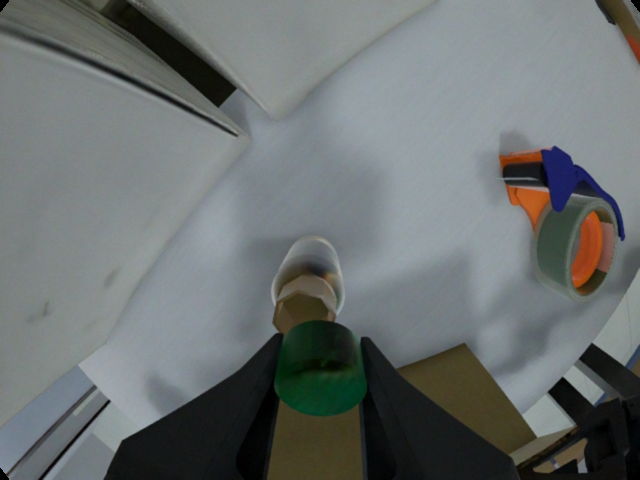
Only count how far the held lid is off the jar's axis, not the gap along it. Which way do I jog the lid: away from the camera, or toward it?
toward
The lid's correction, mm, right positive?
-8.3 mm
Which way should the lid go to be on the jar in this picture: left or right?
left
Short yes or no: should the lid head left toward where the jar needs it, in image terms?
Yes
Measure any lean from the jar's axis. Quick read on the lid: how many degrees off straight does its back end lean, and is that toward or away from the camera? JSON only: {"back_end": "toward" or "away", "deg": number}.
{"back_end": "away", "deg": 8}
